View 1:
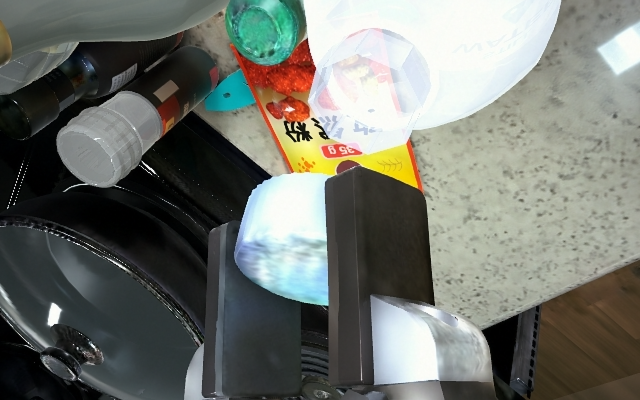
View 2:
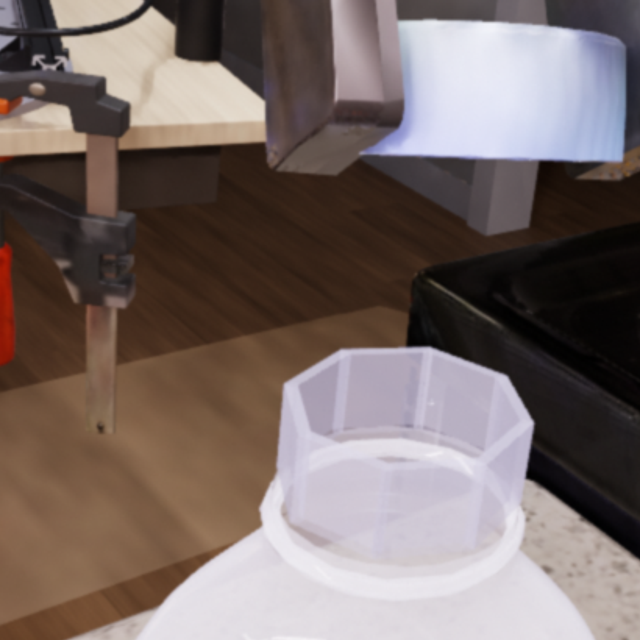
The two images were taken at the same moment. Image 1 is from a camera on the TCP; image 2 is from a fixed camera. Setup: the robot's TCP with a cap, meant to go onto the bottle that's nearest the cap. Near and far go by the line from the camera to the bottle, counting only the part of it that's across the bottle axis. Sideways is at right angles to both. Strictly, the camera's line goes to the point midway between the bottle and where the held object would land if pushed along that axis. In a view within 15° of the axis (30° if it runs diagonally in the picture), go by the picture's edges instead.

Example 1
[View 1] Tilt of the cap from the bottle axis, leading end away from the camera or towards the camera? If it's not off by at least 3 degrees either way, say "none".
towards
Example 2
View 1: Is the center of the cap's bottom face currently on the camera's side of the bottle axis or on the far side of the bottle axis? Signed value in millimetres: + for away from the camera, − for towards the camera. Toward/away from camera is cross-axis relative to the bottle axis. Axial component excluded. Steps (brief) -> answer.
View 1: leading end at (322, 216), bottle at (362, 104)
View 2: leading end at (478, 158), bottle at (409, 403)
Let g be the gap along the axis, d the offset away from view 1's camera, and s the offset to the right in view 1
s ≈ 5.1 mm
In view 1 it looks 24.9 mm out along the axis: 0.56 g + 0.83 d - 0.03 s = 24.9
In view 2 it looks 28.4 mm out along the axis: 0.87 g + 0.39 d + 0.31 s = 28.4
Solving: g = 24.8 mm, d = 13.5 mm
Answer: 13.5
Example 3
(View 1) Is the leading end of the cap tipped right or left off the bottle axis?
left
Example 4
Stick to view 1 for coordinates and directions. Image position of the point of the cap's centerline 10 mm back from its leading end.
(314, 257)
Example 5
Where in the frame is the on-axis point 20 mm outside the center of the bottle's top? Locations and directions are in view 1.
(333, 150)
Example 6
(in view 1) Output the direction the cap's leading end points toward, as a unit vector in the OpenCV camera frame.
[0.17, -0.82, 0.54]
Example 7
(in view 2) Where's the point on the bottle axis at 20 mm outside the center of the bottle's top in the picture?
(430, 238)
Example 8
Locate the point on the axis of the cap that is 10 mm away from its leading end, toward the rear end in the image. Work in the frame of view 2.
(481, 70)
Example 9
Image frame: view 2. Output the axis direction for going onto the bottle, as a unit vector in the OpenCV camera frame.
[-0.17, 0.92, 0.34]
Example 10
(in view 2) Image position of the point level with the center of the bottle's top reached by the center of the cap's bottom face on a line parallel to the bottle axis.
(452, 349)
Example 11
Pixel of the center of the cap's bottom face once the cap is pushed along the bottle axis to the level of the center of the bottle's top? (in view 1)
(357, 154)
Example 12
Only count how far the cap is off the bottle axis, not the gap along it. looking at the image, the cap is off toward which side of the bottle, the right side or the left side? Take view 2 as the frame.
the right side
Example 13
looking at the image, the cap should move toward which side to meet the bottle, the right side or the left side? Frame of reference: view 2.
the left side
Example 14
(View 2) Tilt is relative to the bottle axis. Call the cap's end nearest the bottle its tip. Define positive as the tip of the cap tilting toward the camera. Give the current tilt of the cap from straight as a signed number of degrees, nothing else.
19
